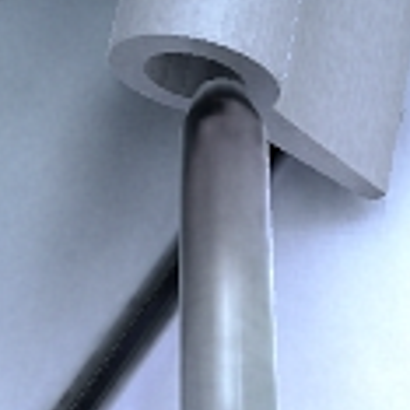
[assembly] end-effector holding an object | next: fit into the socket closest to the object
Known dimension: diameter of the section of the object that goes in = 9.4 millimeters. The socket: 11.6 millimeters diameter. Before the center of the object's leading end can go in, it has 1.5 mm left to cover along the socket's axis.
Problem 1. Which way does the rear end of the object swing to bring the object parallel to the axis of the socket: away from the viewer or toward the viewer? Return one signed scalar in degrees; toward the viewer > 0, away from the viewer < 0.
-19

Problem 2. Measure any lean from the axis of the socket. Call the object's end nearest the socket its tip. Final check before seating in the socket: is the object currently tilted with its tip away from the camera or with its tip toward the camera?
It is tilted with its tip 19° away from the camera.

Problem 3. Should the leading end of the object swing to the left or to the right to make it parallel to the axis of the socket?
right

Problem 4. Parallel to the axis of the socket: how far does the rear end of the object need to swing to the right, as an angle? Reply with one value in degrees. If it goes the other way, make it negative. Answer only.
-9

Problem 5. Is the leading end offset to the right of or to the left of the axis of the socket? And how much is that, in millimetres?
3.4 mm right

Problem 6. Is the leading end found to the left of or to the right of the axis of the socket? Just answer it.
right

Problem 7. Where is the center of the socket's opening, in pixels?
x=194, y=78

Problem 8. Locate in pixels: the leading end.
x=222, y=97

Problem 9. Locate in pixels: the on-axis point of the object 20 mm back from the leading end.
x=225, y=248

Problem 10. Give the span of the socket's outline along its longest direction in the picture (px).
106

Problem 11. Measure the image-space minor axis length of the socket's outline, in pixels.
44

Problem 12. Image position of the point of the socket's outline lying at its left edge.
x=142, y=66

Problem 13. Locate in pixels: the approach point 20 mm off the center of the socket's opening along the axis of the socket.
x=160, y=249

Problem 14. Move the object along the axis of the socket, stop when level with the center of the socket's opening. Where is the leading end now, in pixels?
x=224, y=84
